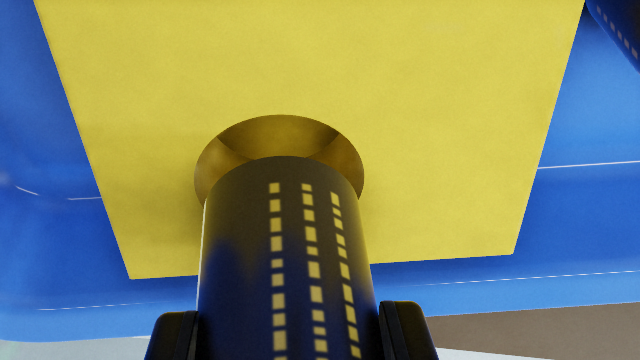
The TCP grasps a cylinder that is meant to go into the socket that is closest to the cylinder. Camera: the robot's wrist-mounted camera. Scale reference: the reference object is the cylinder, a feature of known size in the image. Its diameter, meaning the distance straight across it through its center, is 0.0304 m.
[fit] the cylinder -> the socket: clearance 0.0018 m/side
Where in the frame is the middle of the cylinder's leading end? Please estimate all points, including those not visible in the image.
(281, 211)
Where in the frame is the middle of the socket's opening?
(280, 183)
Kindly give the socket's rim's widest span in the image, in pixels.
170 px
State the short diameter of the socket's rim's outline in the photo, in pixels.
126 px
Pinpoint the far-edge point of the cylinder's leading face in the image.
(283, 260)
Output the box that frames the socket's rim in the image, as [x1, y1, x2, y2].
[194, 114, 364, 241]
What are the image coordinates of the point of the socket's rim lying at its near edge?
(277, 114)
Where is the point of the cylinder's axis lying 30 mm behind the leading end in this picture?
(288, 342)
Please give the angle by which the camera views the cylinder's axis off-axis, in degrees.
45°
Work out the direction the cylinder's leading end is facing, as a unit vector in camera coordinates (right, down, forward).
[-0.08, -0.67, 0.73]
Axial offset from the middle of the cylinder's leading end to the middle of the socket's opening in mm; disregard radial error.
4.6 mm
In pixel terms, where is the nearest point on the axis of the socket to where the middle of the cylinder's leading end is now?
(280, 199)
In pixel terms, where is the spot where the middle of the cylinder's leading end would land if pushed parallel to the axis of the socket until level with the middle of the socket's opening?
(281, 195)
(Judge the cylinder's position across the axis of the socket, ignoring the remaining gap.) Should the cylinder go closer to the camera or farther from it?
Closer
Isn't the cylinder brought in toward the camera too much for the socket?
No
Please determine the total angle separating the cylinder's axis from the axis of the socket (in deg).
1°
